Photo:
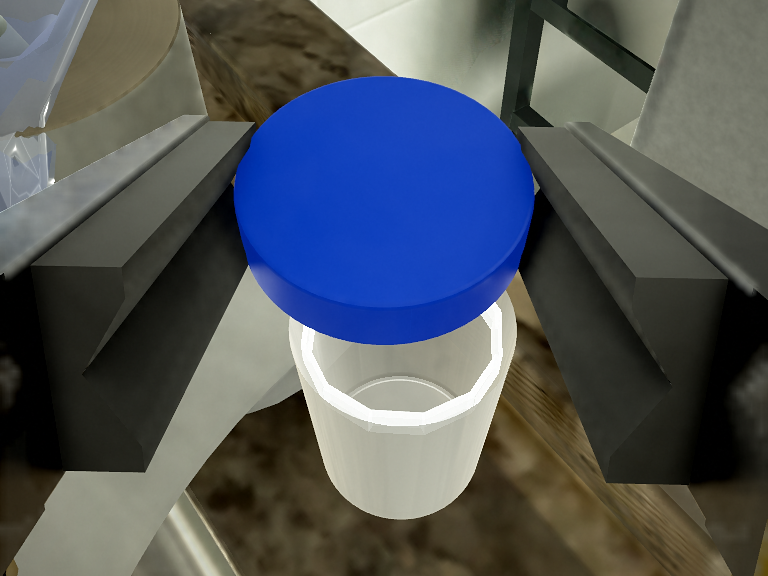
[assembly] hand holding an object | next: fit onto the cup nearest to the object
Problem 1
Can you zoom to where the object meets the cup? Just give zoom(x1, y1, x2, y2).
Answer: zoom(190, 100, 610, 520)
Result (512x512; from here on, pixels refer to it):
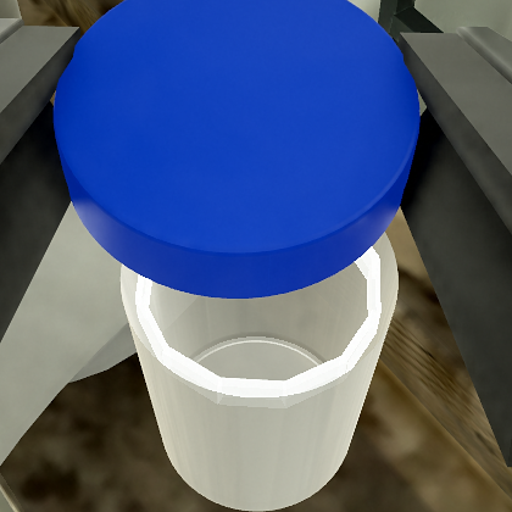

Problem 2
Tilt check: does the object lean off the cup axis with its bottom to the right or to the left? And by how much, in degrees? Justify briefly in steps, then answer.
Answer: Bottom at (236, 147)
10 mm back along its center line: (236, 97)
If it were straight, that would be at (235, 94)
The difference has a component of 1.1 px to the right
At about 8.07 px/mm, that's 1.1 / 8.07 = 0.1 mm
Its tail end leans asin(0.1 / 10) = 1° that way, so its bottom points to the left
=> left, 1°

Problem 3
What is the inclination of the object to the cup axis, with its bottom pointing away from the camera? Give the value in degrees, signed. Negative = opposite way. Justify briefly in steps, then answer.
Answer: Bottom at (236, 147)
10 mm back along its center line: (236, 97)
If it were straight, that would be at (235, 94)
The difference has a component of 3.1 px nearer to the camera
At about 5.92 px/mm, that's 3.1 / 5.92 = 0.5 mm
Its tail end leans asin(0.5 / 10) = 3° that way, so its bottom points further from the camera
=> 3
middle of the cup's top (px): (259, 277)
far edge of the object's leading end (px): (238, 21)
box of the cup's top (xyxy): [136, 182, 381, 388]
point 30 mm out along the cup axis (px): (261, 157)
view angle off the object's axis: 37°
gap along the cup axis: 31.9 mm
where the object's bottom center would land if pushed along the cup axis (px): (237, 277)
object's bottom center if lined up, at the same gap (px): (261, 147)
